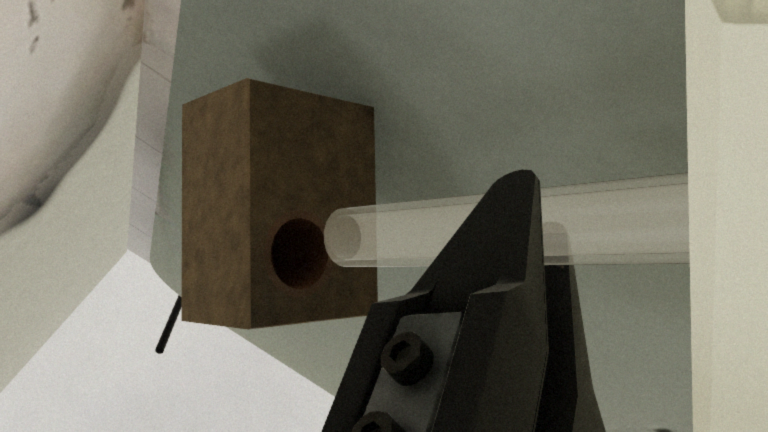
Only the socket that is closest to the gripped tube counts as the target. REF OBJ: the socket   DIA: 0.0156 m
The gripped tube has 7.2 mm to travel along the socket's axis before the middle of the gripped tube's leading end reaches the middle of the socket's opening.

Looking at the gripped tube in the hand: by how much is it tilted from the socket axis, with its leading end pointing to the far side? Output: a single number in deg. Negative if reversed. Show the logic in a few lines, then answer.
If it were straight, the gripped tube would be seen about 41° from end-on
It's seen about 45° from end-on
Its back end leans 45 - 41 = 4° to the far side, so its leading end points to the near side
Final answer: -4

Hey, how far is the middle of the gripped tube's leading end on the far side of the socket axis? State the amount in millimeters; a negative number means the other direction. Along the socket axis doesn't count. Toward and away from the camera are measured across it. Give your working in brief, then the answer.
Leading end at (345, 237), socket at (300, 253)
Gap along the axis ≈ 7.2 mm
Pushed straight in, it lands at (324, 238)
Its miss has a component of 24.5 px to the far side
Scale that way ≈ 3.54 px/mm
Offset = 24.5 / 3.54 = 6.9 mm
Final answer: 6.9
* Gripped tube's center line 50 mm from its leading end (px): (560, 225)
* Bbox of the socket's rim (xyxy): [271, 217, 327, 289]
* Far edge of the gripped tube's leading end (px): (365, 236)
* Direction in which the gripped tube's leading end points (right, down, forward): [-0.75, 0.06, 0.66]
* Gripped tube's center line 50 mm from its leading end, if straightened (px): (552, 225)
